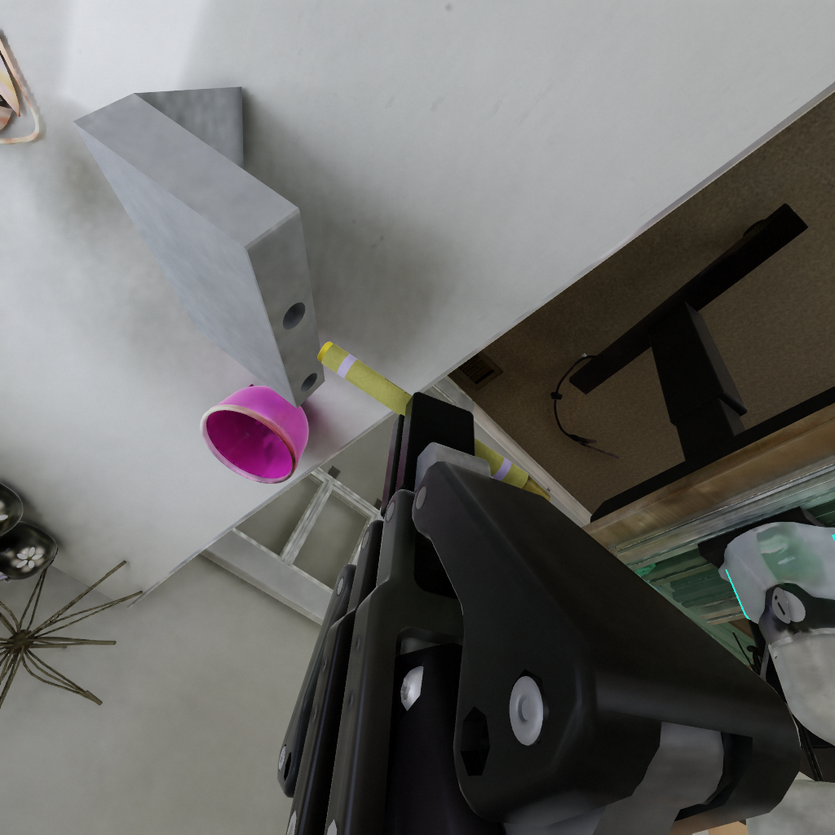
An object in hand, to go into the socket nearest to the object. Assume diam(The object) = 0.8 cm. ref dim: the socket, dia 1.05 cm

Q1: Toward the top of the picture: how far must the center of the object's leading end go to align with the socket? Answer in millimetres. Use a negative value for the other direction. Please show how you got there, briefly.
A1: Leading end at (322, 350), socket at (294, 316)
Gap along the axis ≈ 14.0 mm
Pushed straight in, it lands at (291, 326)
Its miss has a component of 9.9 px toward the bottom of the picture
Scale that way ≈ 3.0 px/mm
Offset = 9.9 / 3.0 = 3.3 mm
=> 3.3
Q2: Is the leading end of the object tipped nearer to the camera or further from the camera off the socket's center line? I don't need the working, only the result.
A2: nearer
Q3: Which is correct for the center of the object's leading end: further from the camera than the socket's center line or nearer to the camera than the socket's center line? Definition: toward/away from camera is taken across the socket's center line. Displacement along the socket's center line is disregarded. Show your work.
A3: Leading end at (322, 350), socket at (294, 316)
Gap along the axis ≈ 14.0 mm
Pushed straight in, it lands at (291, 326)
Its miss has a component of 3.7 px further from the camera
Scale that way ≈ 1.55 px/mm
Offset = 3.7 / 1.55 = 2.4 mm
=> further
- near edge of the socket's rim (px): (287, 310)
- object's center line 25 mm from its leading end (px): (385, 392)
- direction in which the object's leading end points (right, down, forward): [-0.83, -0.56, -0.05]
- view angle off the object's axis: 77°
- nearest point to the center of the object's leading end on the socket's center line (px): (326, 340)
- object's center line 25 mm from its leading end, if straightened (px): (381, 394)
